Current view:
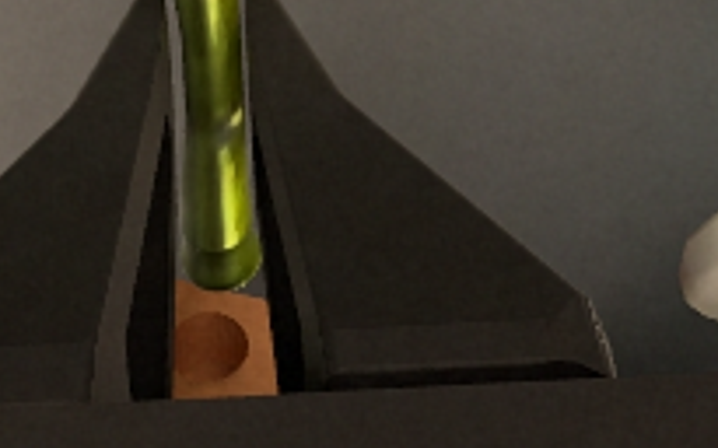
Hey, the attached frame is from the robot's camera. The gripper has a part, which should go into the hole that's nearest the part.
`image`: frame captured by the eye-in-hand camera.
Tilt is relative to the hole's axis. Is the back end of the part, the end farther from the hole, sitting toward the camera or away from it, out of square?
Away from it

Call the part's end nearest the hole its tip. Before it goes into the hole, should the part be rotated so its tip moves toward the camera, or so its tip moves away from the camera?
It should be rotated so its tip moves away from the camera.

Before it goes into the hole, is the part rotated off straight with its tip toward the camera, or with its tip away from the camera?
It's rotated with its tip toward the camera.

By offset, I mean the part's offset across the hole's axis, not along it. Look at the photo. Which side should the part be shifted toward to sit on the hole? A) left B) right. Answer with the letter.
A

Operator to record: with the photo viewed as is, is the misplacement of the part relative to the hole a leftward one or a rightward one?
Rightward

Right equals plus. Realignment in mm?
-3 mm

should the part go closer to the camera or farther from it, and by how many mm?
farther from the camera, 2 mm

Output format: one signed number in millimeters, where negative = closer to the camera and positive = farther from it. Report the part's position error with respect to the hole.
-2
